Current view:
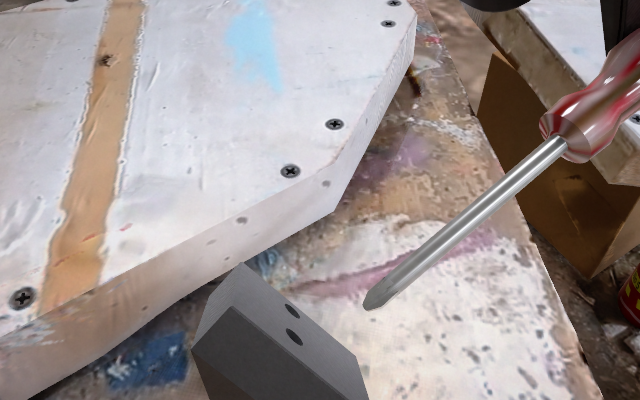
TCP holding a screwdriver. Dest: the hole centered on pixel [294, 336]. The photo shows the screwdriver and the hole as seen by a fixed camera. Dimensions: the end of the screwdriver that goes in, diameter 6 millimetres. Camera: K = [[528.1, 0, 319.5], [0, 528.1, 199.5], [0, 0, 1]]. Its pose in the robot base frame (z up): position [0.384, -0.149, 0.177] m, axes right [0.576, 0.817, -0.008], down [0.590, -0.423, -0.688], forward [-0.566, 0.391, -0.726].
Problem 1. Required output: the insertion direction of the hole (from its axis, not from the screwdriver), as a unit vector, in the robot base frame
[0.00, -0.83, -0.56]

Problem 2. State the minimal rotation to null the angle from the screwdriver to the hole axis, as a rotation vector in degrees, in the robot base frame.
[15, 0, 0]

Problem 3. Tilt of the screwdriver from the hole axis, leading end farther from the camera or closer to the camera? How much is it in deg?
13° closer

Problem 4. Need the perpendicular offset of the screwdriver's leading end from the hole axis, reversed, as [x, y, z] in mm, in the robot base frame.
[-9.8, 0.5, -0.7]

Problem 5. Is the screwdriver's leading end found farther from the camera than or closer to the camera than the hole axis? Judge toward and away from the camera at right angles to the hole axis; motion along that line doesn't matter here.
closer

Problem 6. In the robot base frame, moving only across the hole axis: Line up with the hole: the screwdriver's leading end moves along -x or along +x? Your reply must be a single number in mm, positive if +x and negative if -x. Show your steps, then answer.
Move right ≈ -8.5 mm, along [0.91, 0.23, -0.35]
Move farther from the camera ≈ 4.9 mm, along [-0.42, 0.51, -0.75]
x: -8.5 × 0.91 + 4.9 × -0.42 = -9.8 mm
Answer: -9.8

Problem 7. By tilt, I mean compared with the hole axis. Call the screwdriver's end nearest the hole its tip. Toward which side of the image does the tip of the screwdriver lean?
Left

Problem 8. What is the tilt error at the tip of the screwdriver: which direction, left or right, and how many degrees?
Left, 6°
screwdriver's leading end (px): (364, 308)
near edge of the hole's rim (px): (291, 339)
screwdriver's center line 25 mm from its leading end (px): (434, 249)
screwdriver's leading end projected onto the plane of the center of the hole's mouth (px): (312, 363)
